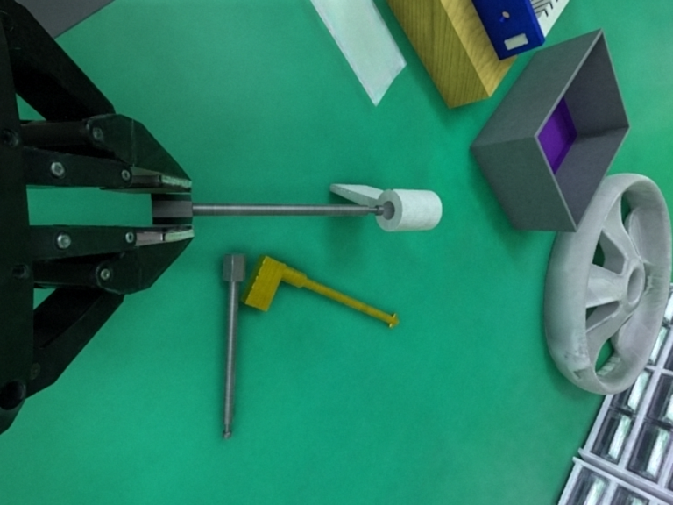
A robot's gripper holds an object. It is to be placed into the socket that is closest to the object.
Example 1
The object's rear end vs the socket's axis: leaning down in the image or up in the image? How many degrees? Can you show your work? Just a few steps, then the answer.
Leading end at (381, 210)
50 mm back along its center line: (299, 210)
If it were straight, that would be at (304, 210)
The difference has a component of 0.5 px up in the image
At about 2.01 px/mm, that's 0.5 / 2.01 = 0.2 mm
Its rear end leans asin(0.2 / 50) = 0° that way
So: 0 degrees

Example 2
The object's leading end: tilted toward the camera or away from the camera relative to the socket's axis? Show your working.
Leading end at (381, 210)
50 mm back along its center line: (299, 210)
If it were straight, that would be at (304, 210)
The difference has a component of 5.9 px away from the camera
At about 0.96 px/mm, that's 5.9 / 0.96 = 6.1 mm
Its rear end leans asin(6.1 / 50) = 7° that way, so its leading end points toward the camera
So: toward
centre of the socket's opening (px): (388, 210)
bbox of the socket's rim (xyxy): [381, 200, 394, 220]
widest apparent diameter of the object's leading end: 11 px
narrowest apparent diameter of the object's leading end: 6 px
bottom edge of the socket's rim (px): (388, 220)
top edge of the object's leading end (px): (381, 205)
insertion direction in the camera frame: [0.83, -0.06, 0.55]
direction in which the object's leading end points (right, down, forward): [0.89, -0.05, 0.45]
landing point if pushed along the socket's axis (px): (390, 210)
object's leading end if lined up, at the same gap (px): (379, 210)
